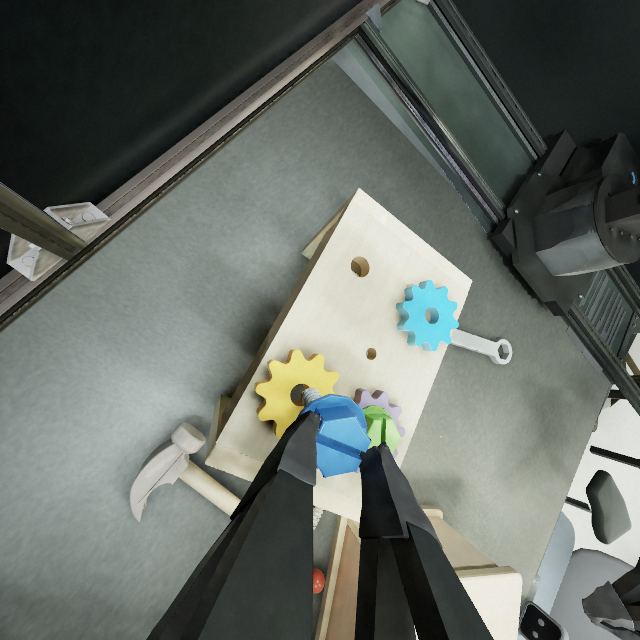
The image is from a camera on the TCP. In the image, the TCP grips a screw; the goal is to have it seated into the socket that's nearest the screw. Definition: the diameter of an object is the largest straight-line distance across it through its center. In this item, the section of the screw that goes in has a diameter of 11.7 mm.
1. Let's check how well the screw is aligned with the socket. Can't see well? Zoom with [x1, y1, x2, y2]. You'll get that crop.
[260, 360, 360, 460]
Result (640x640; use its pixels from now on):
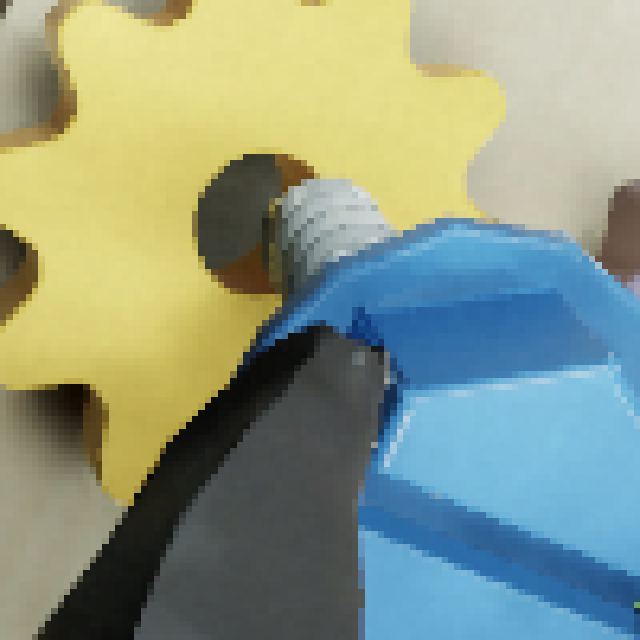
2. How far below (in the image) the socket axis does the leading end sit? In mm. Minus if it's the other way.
1.0
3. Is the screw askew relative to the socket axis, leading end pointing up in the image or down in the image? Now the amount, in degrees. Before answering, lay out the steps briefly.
Leading end at (315, 233)
50 mm back along its center line: (479, 504)
If it were straight, that would be at (549, 389)
The difference has a component of 110.4 px down in the image
At about 15.42 px/mm, that's 110.4 / 15.42 = 7.2 mm
Its tail end leans asin(7.2 / 50) = 8° that way, so its leading end points up in the image
=> Up, 8°
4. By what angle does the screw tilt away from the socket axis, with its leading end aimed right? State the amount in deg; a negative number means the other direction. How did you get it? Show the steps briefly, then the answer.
Leading end at (315, 233)
50 mm back along its center line: (479, 504)
If it were straight, that would be at (549, 389)
The difference has a component of 65.8 px left
At about 13.81 px/mm, that's 65.8 / 13.81 = 4.8 mm
Its tail end leans asin(4.8 / 50) = 6° that way, so its leading end points right
=> 6
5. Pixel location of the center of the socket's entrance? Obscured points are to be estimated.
(263, 223)
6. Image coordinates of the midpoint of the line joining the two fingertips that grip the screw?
(515, 464)
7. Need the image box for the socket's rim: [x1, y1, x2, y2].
[195, 151, 329, 295]
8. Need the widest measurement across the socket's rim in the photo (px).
147 px
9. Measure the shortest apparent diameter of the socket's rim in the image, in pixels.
133 px
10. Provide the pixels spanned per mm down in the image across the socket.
10.8
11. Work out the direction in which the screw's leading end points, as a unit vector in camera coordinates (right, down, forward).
[-0.26, -0.08, 0.96]
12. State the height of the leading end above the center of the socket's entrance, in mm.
1.6 mm
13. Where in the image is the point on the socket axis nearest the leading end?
(267, 226)
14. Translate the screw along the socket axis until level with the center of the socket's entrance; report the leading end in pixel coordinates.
(310, 230)
